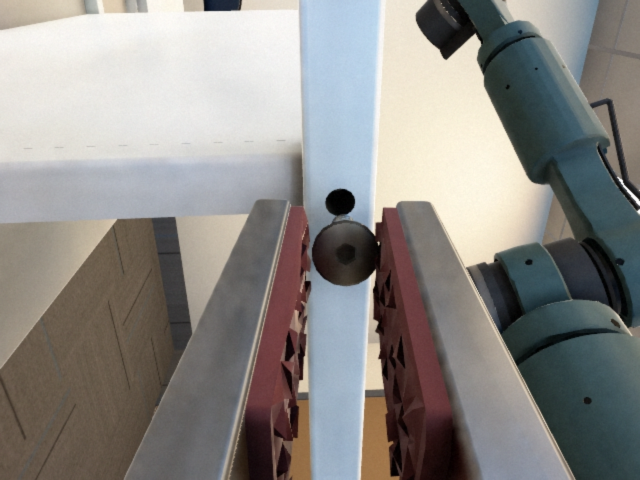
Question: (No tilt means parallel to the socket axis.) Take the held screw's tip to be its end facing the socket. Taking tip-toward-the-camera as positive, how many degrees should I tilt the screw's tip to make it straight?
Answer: 18 degrees

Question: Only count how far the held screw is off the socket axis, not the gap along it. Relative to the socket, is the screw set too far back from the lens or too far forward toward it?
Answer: Too far back from the lens, 2.6 mm.
